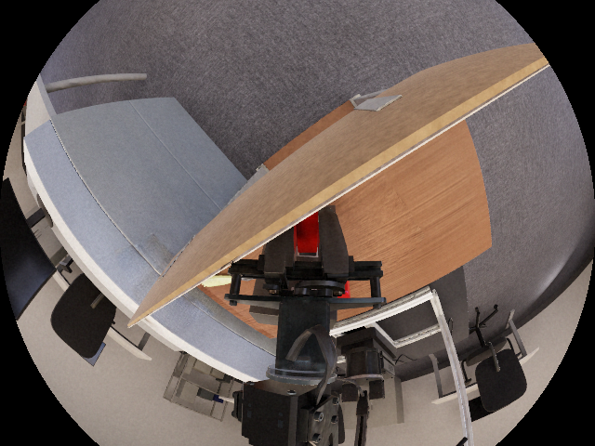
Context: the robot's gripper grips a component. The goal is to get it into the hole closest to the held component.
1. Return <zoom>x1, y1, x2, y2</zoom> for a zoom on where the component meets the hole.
<zoom>250, 170, 350, 270</zoom>
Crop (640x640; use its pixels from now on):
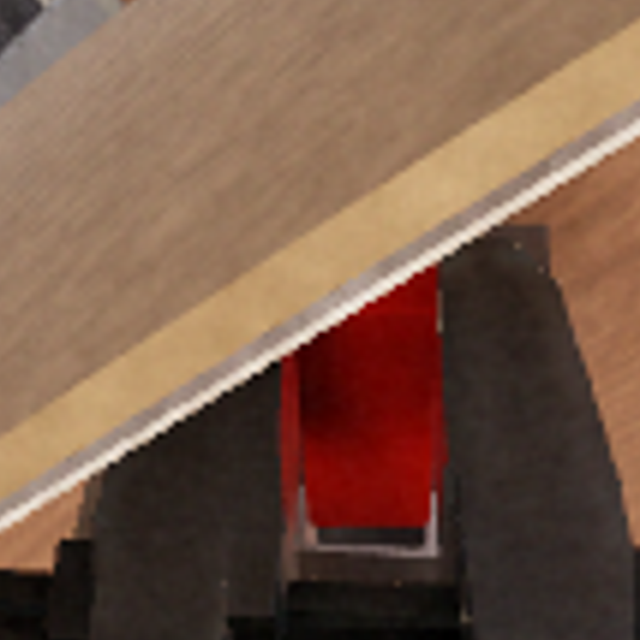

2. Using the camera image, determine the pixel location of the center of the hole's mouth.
[368, 520]

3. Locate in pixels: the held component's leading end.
[368, 501]

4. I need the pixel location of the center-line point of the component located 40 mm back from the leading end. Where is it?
[364, 328]

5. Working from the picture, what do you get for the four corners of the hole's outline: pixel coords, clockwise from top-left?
[311, 491], [429, 497], [427, 549], [305, 543]

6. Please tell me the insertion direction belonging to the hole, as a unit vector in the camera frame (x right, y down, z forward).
[0.04, 0.66, 0.75]

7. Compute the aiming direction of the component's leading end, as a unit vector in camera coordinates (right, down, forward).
[0.05, 0.60, 0.80]

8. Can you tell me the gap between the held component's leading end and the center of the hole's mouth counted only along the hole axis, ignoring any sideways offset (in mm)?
11 mm

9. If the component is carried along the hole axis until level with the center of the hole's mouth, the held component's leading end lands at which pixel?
[369, 544]

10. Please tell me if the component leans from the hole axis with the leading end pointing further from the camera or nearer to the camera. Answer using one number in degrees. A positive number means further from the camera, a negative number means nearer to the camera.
5

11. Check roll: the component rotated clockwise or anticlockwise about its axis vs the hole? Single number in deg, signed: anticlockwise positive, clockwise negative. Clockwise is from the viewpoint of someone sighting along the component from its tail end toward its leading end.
3

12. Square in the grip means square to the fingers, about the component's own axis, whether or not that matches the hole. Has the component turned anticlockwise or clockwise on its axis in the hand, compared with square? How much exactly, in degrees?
0°

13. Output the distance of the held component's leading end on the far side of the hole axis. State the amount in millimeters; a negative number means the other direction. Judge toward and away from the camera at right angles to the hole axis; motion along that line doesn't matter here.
-4

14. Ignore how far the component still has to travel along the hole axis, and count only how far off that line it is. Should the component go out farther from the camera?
Yes
